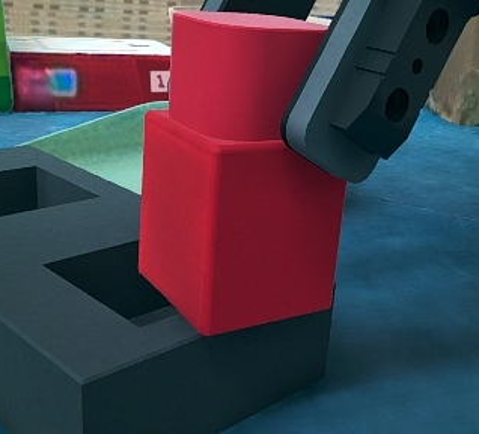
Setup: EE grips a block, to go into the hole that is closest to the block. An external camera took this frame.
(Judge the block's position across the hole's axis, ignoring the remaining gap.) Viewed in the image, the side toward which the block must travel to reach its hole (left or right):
Left

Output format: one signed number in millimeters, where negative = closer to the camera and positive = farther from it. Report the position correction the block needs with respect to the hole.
9

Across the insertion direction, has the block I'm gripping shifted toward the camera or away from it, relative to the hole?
It has shifted toward the camera.

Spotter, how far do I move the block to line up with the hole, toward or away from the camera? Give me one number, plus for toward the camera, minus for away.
-9 mm

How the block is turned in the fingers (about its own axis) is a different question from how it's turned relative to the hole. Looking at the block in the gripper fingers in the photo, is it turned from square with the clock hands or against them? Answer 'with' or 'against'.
with

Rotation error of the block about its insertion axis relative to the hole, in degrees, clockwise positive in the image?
+13

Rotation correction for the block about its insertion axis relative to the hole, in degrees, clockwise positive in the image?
-13

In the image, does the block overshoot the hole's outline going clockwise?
Yes.
